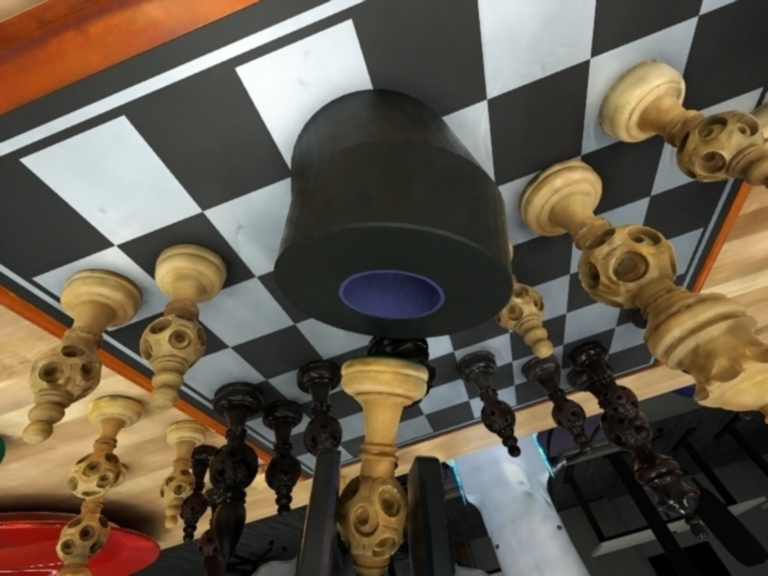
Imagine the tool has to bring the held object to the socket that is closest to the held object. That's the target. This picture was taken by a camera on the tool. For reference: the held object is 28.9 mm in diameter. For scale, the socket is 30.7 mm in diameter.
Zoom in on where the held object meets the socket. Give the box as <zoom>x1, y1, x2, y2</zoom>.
<zoom>230, 166, 640, 576</zoom>
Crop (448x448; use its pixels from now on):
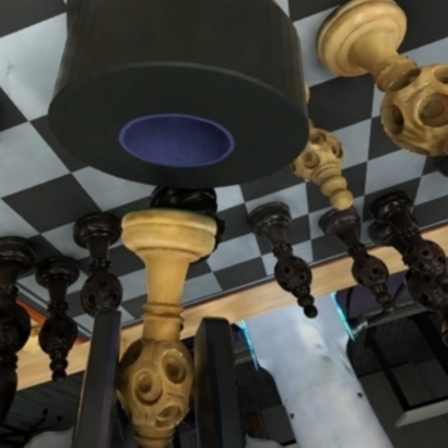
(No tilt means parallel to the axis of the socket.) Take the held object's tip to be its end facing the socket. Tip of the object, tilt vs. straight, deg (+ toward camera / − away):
3.1°
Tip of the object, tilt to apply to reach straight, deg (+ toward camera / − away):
-3.1°
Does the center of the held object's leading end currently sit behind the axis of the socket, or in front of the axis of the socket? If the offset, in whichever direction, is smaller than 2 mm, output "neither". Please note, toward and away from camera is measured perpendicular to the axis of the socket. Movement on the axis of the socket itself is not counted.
behind
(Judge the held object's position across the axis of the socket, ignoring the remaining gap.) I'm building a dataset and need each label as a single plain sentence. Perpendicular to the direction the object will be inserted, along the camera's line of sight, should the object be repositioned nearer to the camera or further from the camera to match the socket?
It should be repositioned nearer to the camera.
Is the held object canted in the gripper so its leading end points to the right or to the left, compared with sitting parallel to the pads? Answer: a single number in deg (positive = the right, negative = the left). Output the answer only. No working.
1.1
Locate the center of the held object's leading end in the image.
(169, 219)
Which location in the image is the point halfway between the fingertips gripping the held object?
(159, 325)
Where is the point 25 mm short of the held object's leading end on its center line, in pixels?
(164, 306)
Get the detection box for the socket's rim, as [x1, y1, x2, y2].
[123, 116, 230, 165]
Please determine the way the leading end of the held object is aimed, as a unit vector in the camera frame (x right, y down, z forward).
[0.07, -0.90, 0.43]
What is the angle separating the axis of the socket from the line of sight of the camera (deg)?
62.9
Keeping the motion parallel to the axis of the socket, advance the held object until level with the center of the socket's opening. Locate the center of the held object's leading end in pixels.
(173, 168)
